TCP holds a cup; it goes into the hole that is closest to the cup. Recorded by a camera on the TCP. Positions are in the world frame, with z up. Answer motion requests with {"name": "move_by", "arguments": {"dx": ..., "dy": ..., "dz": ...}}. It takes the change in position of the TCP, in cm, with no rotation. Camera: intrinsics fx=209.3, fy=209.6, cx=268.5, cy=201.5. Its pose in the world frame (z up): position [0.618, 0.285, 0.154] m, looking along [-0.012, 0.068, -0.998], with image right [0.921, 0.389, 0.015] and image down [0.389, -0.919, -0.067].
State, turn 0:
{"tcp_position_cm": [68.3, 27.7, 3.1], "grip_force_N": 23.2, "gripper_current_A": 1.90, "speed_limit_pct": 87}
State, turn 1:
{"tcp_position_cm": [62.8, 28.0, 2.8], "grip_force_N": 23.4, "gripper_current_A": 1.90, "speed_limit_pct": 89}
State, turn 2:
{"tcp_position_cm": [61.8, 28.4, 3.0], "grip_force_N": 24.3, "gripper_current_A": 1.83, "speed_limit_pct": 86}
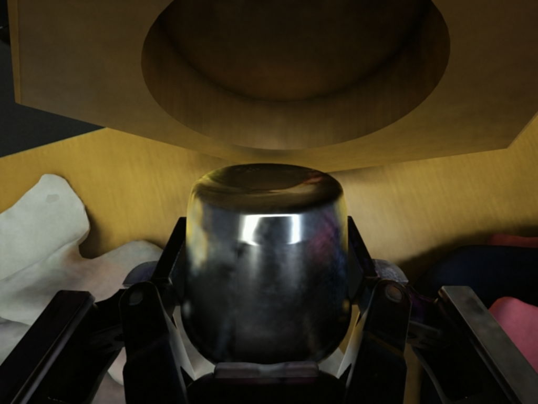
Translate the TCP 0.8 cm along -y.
{"name": "move_by", "arguments": {"dx": 0.0, "dy": -0.8, "dz": 0.0}}
